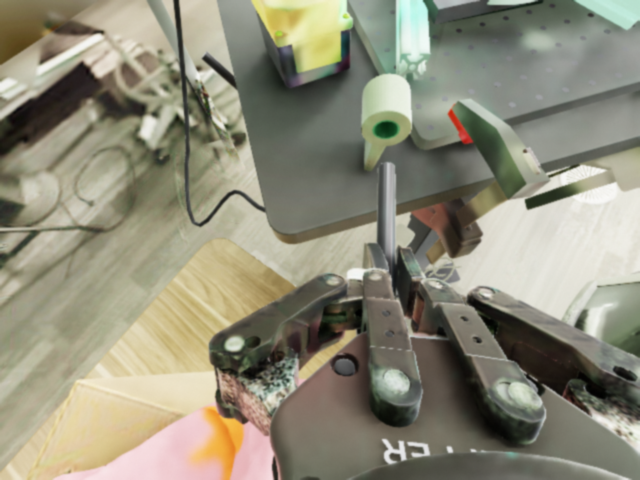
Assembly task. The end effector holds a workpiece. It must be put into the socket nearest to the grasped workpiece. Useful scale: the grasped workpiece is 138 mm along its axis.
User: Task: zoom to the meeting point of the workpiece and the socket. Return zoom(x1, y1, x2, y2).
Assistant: zoom(330, 100, 460, 230)
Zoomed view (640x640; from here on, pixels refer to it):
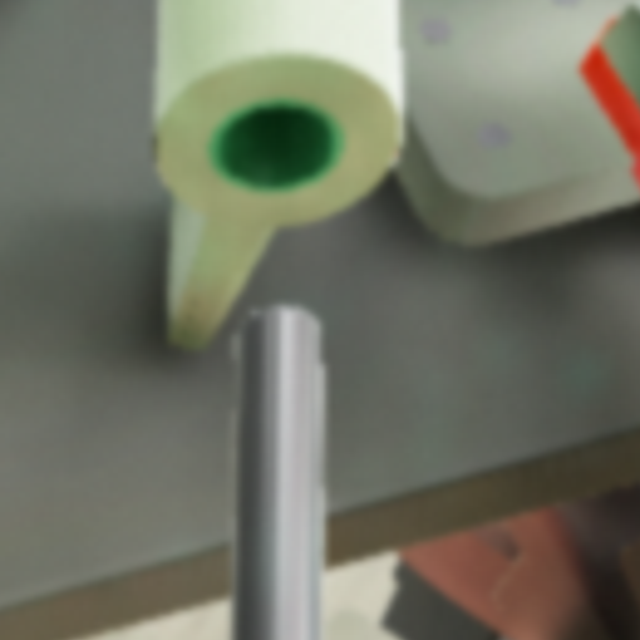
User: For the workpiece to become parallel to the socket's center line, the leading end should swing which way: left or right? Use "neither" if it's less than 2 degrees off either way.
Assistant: neither
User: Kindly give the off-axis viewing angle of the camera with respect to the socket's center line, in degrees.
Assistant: 47 degrees
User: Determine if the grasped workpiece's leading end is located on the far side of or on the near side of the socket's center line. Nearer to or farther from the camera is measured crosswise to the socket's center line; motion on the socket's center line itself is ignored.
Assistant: Near side
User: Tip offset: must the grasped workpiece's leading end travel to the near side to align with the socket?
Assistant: No
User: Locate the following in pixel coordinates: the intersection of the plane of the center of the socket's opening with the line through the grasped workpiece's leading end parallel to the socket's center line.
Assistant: (277, 131)
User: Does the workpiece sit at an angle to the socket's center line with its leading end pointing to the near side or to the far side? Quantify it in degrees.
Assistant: Far side, 1 degree
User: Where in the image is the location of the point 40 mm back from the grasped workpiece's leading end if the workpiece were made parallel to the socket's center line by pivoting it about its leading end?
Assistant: (278, 592)
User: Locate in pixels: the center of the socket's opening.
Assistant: (276, 147)
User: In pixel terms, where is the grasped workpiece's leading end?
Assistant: (277, 326)
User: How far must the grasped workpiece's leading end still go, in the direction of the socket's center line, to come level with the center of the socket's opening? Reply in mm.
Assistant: 33.8 mm
